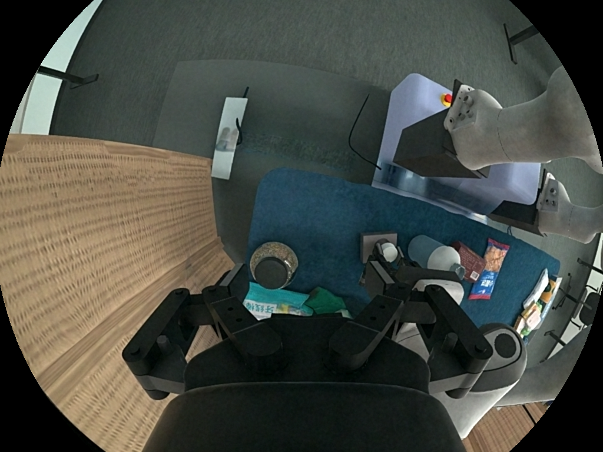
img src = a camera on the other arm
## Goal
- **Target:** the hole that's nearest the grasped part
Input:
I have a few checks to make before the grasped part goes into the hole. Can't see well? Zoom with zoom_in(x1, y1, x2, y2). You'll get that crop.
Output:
zoom_in(350, 190, 450, 290)
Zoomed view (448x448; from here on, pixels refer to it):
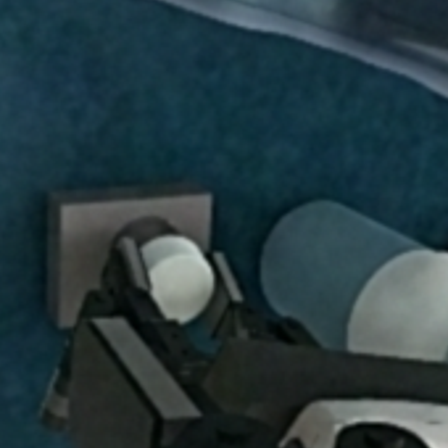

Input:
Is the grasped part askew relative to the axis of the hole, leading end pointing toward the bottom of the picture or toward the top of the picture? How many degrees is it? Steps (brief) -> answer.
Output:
Leading end at [164, 271]
10 mm back along its center line: [170, 283]
If it were straight, that would be at [172, 279]
The difference has a component of 4.4 px toward the bottom of the picture
At about 2.2 px/mm, that's 4.4 / 2.2 = 2.0 mm
Its tail end leans asin(2.0 / 10) = 12° that way, so its leading end points toward the top of the picture
Answer: 12° up

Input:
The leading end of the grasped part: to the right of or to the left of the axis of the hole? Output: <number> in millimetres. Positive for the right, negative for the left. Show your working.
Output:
Leading end at [164, 271], hole at [146, 256]
Gap along the axis ≈ 19.1 mm
Pushed straight in, it lands at [150, 258]
Its miss has a component of 4.6 px to the right
Scale that way ≈ 1.99 px/mm
Offset = 4.6 / 1.99 = 2.3 mm
Answer: 2.3

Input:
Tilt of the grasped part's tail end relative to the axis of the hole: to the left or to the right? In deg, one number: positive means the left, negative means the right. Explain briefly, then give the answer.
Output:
Leading end at [164, 271]
10 mm back along its center line: [170, 283]
If it were straight, that would be at [172, 279]
The difference has a component of 1.1 px to the left
At about 2.09 px/mm, that's 1.1 / 2.09 = 0.5 mm
Its tail end leans asin(0.5 / 10) = 3° that way, so its leading end points to the right
Answer: 3

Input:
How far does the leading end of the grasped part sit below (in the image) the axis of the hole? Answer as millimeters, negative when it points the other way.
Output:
1.1
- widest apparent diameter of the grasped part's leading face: 81 px
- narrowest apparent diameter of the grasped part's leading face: 66 px
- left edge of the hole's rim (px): [106, 257]
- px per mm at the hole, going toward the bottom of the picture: 2.1
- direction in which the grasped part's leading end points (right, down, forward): [0.08, -0.40, 0.91]
